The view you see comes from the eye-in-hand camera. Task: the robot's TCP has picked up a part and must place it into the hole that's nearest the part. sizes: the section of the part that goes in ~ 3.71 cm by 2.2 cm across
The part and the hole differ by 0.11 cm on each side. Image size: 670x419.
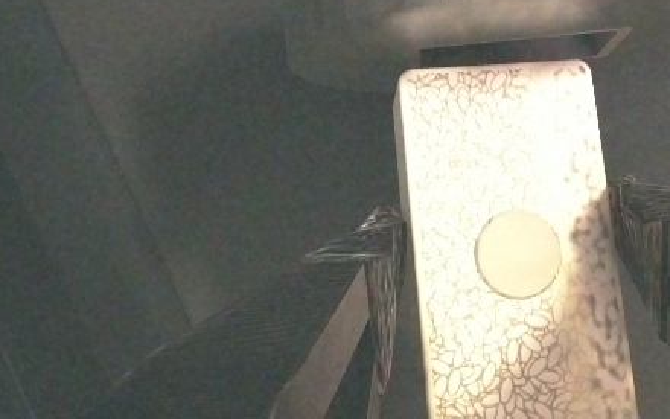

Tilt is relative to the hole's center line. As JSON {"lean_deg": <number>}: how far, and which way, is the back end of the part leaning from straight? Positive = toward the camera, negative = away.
{"lean_deg": 5.0}
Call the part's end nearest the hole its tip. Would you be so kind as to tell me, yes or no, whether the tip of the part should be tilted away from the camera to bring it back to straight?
No
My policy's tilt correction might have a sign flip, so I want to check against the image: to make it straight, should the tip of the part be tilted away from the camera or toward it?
The tip should be tilted toward the camera.
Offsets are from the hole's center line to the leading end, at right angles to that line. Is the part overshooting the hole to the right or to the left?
left
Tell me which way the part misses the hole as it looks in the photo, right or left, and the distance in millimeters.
Left, 6.1 millimeters
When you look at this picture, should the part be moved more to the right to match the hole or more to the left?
right
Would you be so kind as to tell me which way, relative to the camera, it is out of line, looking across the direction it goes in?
Toward the camera
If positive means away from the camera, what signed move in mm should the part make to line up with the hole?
+5.5 mm
